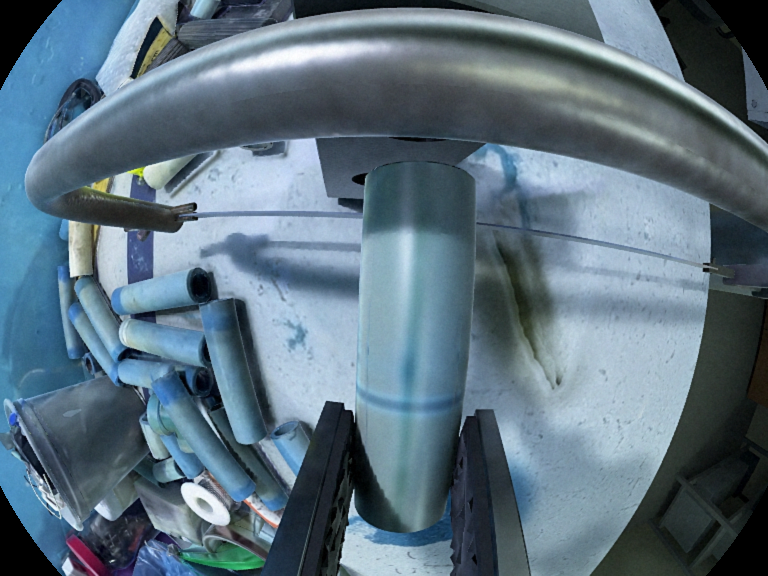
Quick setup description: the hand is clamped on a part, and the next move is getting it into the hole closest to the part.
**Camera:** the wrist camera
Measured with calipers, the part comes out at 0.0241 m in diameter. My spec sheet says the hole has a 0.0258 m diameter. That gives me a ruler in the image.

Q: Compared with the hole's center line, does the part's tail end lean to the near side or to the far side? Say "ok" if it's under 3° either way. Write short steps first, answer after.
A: If it were straight, the part would be seen about 75° from end-on
It's seen about 71° from end-on
Its tail end leans 75 - 71 = 4° to the near side, so its leading end points to the far side
Final answer: near side
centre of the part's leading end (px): [420, 181]
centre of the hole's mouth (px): [419, 121]
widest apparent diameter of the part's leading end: 110 px
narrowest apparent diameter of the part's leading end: 37 px
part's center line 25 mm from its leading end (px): [416, 295]
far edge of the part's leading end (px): [420, 196]
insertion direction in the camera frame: [0.04, -0.99, -0.11]
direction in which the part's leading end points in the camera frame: [0.05, -1.00, -0.03]
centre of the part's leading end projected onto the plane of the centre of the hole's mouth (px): [421, 121]
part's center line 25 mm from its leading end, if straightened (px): [416, 294]
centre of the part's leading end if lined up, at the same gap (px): [418, 180]
